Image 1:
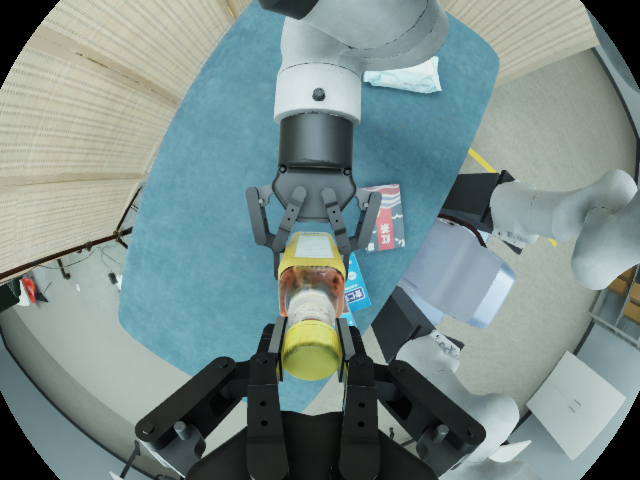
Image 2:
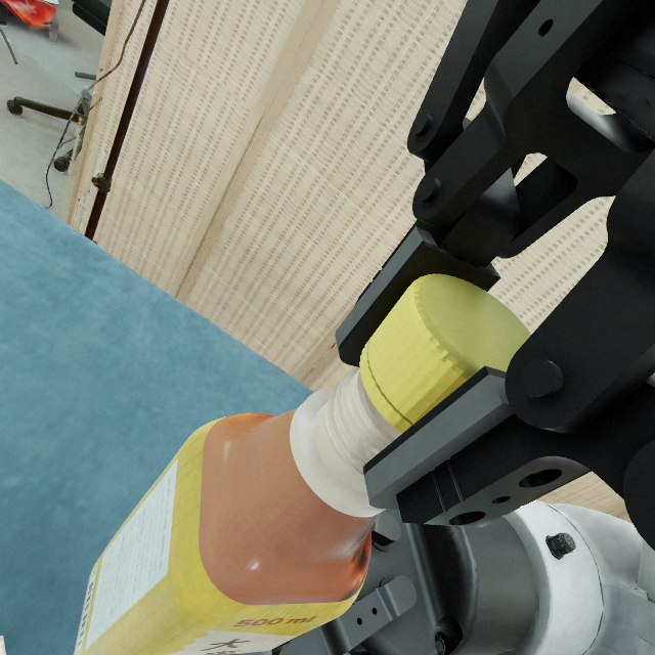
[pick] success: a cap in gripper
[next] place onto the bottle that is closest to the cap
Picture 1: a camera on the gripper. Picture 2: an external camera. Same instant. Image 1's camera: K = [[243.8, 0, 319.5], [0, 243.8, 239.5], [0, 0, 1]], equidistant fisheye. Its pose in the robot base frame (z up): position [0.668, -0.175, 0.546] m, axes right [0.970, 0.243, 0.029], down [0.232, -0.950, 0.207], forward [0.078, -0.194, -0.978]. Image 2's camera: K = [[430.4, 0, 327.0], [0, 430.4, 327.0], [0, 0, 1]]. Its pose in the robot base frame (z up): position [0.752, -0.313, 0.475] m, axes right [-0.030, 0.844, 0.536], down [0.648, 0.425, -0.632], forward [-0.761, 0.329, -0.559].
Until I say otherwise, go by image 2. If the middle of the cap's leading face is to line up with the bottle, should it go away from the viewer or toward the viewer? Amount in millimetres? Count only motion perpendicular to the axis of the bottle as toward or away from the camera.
0.0 mm
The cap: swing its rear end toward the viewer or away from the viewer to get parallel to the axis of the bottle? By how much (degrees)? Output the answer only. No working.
Away, 6.7°
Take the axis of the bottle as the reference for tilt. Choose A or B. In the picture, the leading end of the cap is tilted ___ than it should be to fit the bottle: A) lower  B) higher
A
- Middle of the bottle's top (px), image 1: (311, 332)
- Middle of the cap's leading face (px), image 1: (311, 338)
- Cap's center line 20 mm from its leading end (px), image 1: (311, 363)
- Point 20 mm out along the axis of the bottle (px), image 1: (311, 352)
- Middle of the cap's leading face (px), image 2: (420, 389)
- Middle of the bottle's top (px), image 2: (401, 404)
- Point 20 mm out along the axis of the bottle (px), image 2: (464, 352)
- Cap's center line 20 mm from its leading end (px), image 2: (477, 329)
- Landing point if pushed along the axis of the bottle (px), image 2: (401, 405)
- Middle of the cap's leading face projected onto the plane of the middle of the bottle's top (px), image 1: (311, 332)
